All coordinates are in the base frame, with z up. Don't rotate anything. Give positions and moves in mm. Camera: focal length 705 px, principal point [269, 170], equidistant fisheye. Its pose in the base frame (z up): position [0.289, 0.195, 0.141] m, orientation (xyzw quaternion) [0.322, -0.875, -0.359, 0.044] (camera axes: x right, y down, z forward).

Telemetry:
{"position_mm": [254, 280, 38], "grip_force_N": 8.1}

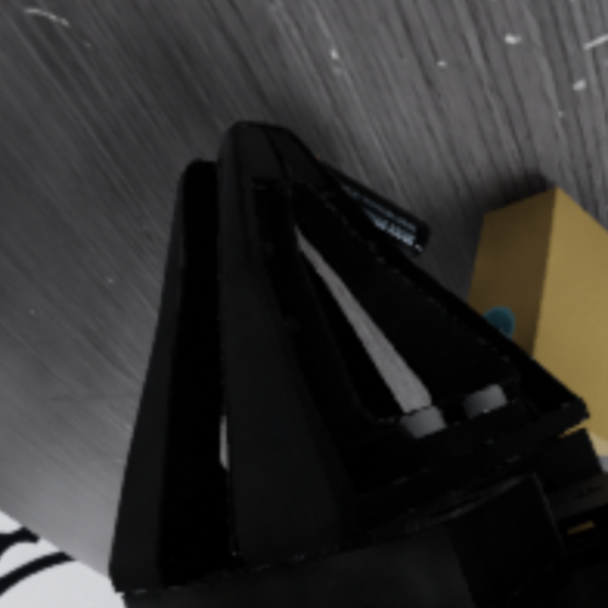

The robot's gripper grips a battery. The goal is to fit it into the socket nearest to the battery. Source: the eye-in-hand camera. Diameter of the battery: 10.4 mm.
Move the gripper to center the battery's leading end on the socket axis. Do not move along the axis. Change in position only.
[0, 0, 12]

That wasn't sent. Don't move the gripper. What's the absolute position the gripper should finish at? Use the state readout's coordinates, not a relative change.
[254, 280, 38]
